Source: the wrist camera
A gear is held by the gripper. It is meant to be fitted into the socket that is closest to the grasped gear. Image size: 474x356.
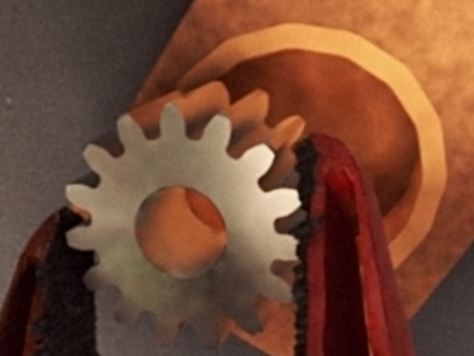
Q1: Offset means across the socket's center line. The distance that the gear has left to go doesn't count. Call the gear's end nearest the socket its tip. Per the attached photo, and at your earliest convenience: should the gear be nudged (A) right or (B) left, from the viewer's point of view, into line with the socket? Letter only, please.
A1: A
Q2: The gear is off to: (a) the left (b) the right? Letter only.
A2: a
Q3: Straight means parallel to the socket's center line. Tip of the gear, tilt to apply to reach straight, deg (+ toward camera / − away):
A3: 3.7°
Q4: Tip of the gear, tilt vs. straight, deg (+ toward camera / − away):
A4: -3.7°
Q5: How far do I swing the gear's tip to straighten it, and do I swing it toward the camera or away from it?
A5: 3.7°, toward the camera
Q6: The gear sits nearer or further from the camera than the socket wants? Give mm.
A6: Further, 7 mm.
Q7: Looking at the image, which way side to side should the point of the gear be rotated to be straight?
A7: Left
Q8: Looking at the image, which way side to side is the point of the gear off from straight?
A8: Right
